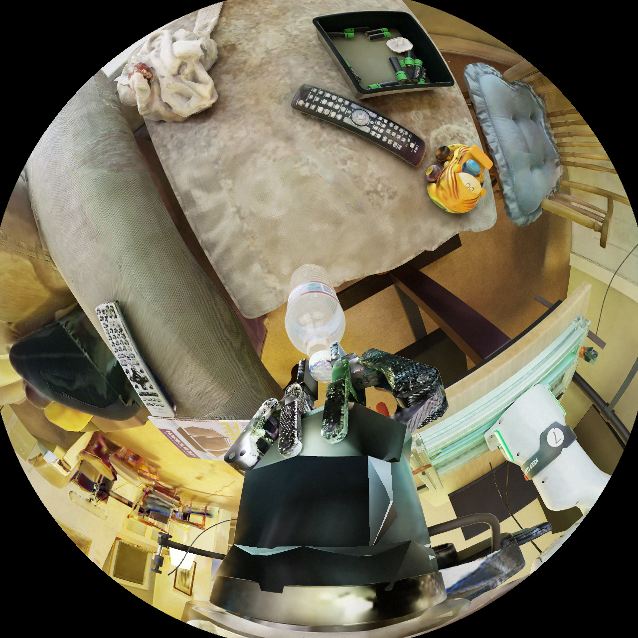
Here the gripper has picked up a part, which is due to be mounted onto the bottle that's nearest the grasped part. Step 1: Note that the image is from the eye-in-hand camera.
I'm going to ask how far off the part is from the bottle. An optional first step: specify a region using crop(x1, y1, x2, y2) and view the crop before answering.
crop(270, 300, 370, 400)
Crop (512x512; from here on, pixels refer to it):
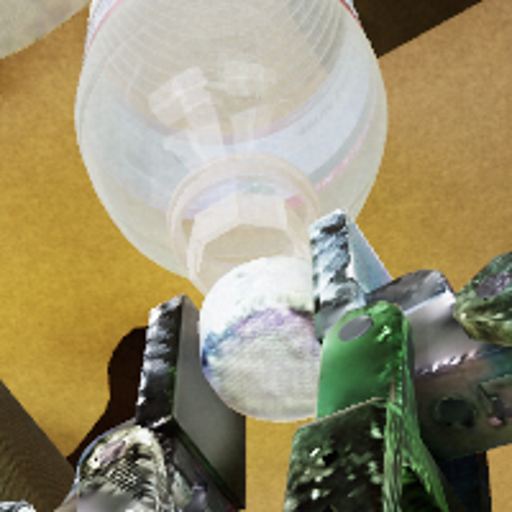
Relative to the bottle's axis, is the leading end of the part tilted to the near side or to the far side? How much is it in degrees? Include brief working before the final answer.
If it were straight, the part would be seen about 40° from end-on
It's seen about 34° from end-on
Its rear end leans 40 - 34 = 6° to the near side, so its leading end points to the far side
So: Far side, 6°
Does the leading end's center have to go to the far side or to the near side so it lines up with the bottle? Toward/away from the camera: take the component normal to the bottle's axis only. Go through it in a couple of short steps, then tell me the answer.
Leading end at (280, 324), bottle at (250, 266)
Gap along the axis ≈ 11.8 mm
Pushed straight on, it lands at (274, 281)
Its miss has a component of 17.4 px to the far side
Scale that way ≈ 4.58 px/mm
Offset = 17.4 / 4.58 = 3.8 mm
So: Near side
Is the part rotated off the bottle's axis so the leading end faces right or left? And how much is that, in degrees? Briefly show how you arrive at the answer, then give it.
Leading end at (280, 324)
10 mm back along its center line: (283, 359)
If it were straight, that would be at (286, 364)
The difference has a component of 2.6 px left
At about 6.35 px/mm, that's 2.6 / 6.35 = 0.4 mm
Its rear end leans asin(0.4 / 10) = 2° that way, so its leading end points right
So: Right, 2°
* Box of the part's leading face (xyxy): [199, 255, 361, 387]
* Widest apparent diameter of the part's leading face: 163 px
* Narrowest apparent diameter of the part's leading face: 132 px
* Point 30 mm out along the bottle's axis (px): (266, 384)
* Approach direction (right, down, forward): [-0.08, -0.48, 0.88]
